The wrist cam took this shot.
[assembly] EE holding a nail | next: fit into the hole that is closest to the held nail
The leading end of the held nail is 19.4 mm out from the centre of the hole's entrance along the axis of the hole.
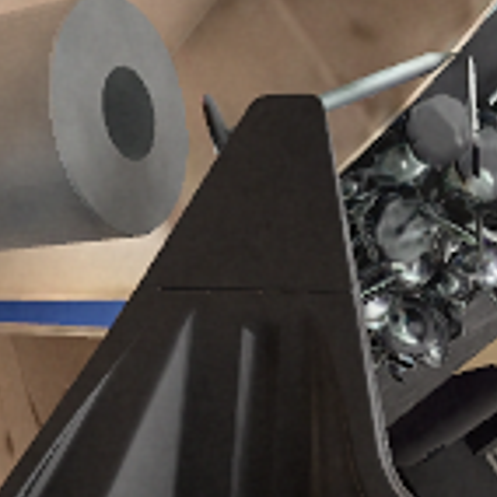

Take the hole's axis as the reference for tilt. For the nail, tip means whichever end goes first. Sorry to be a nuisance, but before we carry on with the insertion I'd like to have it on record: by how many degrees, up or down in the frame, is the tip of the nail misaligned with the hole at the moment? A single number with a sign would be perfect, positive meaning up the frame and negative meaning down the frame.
-12°
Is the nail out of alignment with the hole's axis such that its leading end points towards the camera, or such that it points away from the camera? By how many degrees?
Towards, 18°
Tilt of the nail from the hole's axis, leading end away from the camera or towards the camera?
Towards
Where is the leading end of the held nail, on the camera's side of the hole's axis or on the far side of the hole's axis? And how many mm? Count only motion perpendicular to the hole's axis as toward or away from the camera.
Camera's side, 9 mm
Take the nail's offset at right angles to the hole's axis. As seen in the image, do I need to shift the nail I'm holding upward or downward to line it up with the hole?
upward
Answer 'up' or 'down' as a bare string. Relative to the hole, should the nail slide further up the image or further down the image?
up
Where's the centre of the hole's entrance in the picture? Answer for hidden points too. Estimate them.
[130, 113]
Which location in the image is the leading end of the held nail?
[215, 143]
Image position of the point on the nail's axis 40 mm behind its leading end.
[453, 53]
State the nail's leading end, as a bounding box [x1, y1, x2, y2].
[196, 96, 233, 190]
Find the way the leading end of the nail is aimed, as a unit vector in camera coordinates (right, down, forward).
[-0.93, 0.35, 0.04]
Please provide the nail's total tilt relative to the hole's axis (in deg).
22°
